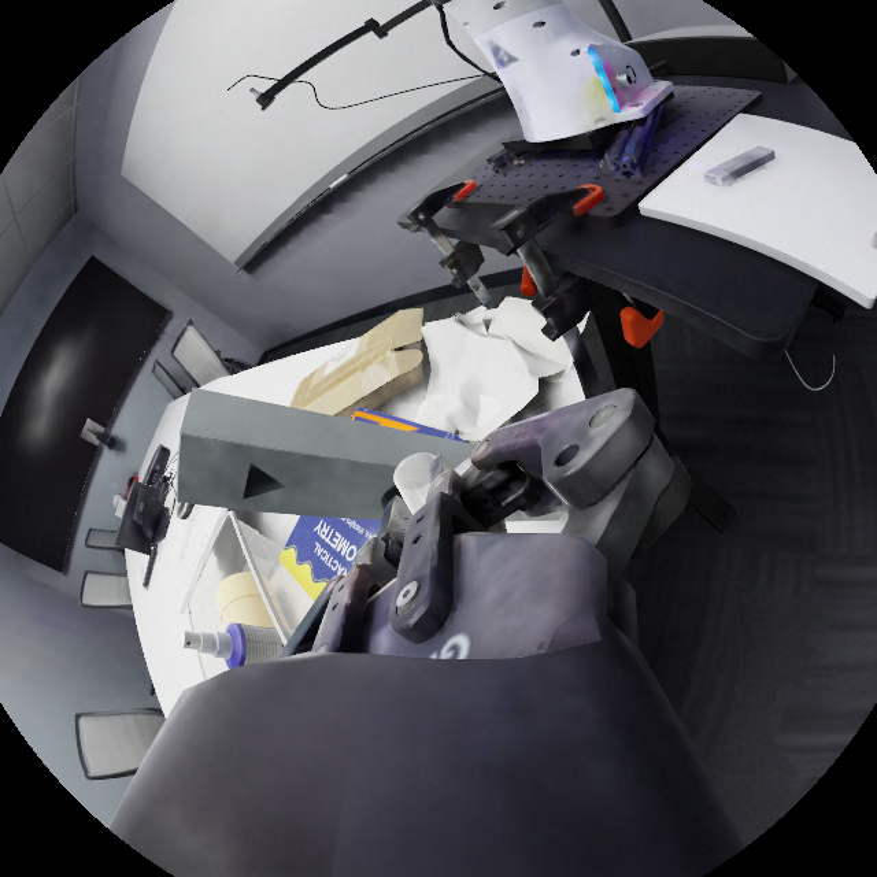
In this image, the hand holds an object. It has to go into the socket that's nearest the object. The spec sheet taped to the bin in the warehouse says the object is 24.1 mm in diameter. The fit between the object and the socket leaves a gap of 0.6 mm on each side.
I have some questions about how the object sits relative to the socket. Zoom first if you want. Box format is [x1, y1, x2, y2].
[330, 390, 500, 560]
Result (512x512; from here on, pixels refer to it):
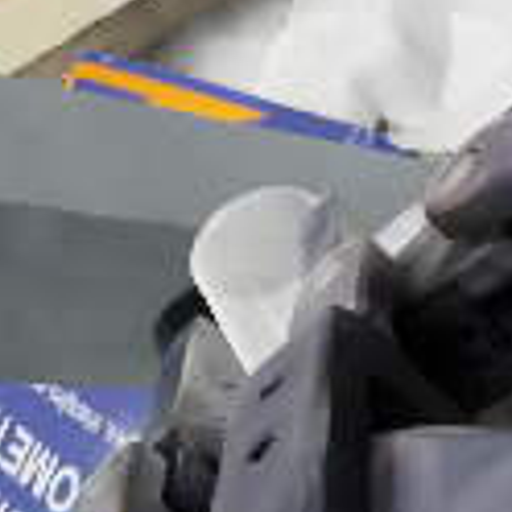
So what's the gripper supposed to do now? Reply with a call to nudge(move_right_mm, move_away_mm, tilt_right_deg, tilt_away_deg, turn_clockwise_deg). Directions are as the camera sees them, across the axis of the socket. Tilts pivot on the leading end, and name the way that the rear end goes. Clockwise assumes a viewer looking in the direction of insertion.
nudge(-12.2, 18.0, 0, 4, 0)
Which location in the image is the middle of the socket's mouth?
(220, 323)
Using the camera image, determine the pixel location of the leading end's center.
(261, 246)
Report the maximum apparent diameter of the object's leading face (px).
148
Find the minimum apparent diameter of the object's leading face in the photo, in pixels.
104
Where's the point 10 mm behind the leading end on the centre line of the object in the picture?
(284, 286)
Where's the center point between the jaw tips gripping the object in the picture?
(296, 310)
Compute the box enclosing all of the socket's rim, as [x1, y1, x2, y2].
[153, 270, 286, 371]
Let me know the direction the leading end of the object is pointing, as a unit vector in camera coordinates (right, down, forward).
[-0.40, -0.55, 0.74]
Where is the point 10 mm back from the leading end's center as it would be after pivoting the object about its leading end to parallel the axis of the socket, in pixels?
(285, 289)
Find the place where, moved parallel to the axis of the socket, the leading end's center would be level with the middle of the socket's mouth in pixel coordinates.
(252, 230)
